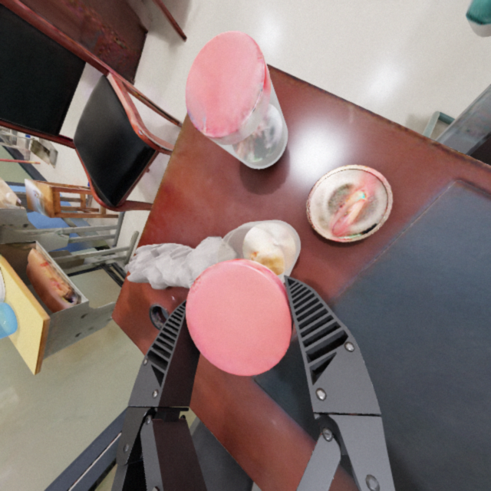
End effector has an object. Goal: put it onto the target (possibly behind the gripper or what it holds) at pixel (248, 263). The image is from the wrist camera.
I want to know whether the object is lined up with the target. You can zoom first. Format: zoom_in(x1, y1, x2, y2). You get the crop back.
zoom_in(130, 190, 340, 400)
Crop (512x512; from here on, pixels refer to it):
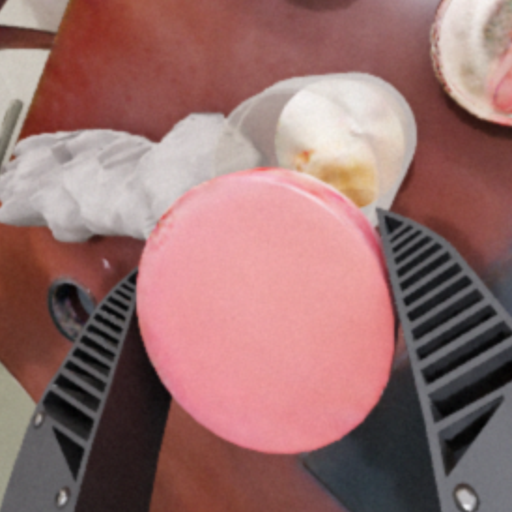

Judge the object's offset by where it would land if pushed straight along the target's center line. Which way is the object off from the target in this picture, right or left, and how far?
Right, 7 mm

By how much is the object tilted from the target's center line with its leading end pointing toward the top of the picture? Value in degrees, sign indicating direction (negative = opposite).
-8

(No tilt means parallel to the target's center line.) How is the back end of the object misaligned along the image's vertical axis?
Tilted up

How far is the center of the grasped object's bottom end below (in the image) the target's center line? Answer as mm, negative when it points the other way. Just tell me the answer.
25

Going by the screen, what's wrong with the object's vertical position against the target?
It's low

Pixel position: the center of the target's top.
(288, 179)

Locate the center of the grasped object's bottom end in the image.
(272, 291)

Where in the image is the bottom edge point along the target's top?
(288, 263)

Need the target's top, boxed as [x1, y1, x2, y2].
[211, 89, 378, 264]

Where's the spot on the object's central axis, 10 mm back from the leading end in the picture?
(259, 305)

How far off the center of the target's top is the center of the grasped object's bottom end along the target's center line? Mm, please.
32 mm

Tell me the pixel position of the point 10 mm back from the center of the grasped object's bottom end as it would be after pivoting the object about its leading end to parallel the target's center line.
(257, 309)

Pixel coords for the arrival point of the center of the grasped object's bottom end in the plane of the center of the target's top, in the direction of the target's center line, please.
(307, 247)
